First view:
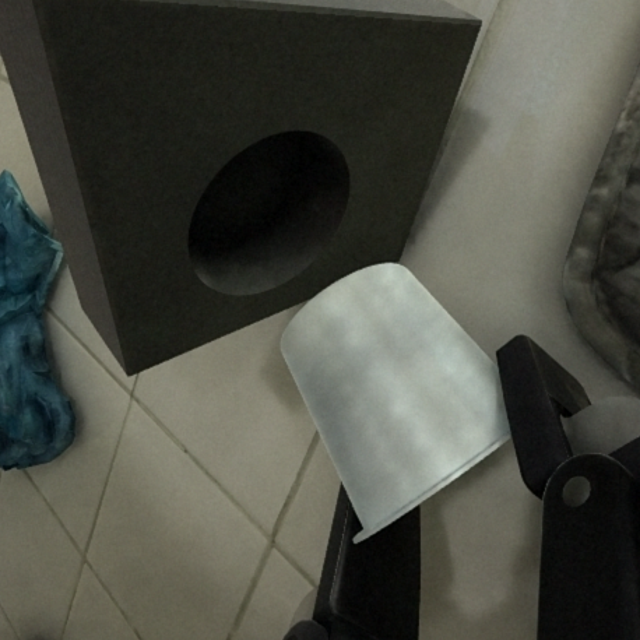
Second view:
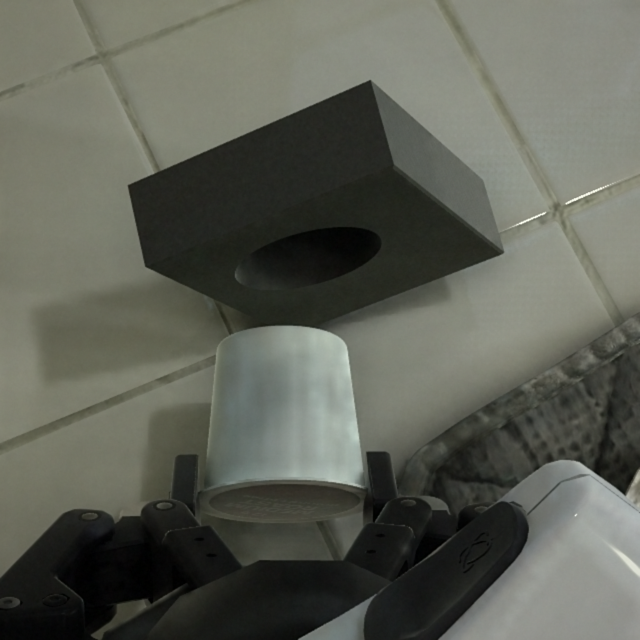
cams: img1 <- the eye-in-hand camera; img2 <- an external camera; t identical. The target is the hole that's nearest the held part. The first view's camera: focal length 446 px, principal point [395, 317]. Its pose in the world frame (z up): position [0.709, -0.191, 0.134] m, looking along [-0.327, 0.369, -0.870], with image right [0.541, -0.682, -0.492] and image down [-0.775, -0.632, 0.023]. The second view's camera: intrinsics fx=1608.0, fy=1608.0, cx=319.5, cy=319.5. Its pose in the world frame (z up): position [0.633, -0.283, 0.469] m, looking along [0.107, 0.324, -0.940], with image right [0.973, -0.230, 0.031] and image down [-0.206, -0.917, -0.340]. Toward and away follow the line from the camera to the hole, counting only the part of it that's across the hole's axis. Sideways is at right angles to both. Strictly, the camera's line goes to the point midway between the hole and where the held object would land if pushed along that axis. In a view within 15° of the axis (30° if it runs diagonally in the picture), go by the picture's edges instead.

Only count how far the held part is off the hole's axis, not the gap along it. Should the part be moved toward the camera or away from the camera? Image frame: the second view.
toward the camera

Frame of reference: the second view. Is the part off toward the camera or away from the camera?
away from the camera

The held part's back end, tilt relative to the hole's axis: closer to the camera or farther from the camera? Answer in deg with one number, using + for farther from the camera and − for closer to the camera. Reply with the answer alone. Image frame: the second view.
-1

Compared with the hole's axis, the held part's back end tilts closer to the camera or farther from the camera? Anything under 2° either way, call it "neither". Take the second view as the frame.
neither
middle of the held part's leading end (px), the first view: [345, 310]
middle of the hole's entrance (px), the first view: [278, 221]
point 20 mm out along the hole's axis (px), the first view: [335, 275]
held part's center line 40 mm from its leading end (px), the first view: [440, 452]
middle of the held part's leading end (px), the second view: [281, 345]
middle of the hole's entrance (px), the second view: [308, 259]
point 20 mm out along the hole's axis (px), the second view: [325, 326]
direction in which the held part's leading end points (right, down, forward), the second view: [-0.02, -0.94, 0.34]
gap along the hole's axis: 17 mm
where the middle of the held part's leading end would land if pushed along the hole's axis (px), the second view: [268, 288]
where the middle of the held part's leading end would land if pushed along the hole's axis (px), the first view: [302, 268]

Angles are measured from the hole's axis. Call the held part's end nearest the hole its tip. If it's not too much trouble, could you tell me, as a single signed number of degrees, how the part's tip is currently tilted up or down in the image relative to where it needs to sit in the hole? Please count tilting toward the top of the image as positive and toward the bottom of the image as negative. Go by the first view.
+11°

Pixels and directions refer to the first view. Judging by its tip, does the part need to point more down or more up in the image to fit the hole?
down
